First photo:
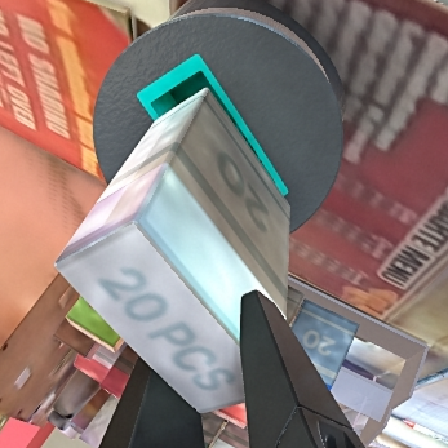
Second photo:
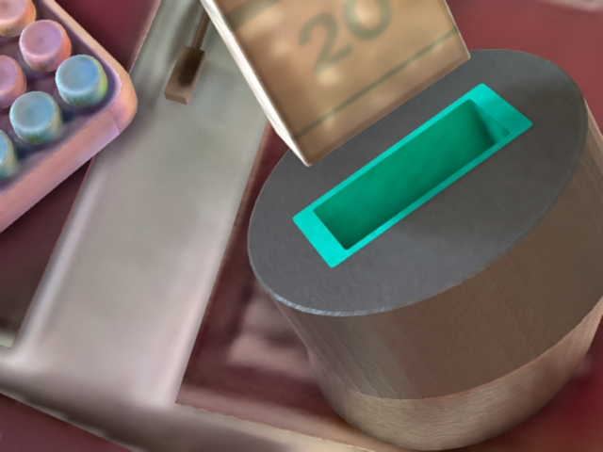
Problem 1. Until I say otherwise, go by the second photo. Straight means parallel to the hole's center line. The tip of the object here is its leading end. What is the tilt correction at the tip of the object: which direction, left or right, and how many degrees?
Right, 3°
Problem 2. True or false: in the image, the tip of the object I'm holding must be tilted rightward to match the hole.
True
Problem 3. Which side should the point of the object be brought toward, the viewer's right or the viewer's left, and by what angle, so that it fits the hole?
The viewer's right, 3°
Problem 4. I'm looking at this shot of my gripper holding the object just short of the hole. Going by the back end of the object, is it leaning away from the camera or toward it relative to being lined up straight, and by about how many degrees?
Toward the camera, 2°
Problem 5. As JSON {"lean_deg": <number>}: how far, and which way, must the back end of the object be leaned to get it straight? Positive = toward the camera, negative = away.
{"lean_deg": -2}
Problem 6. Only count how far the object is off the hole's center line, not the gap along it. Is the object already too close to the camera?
No
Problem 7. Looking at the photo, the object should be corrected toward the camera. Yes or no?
Yes
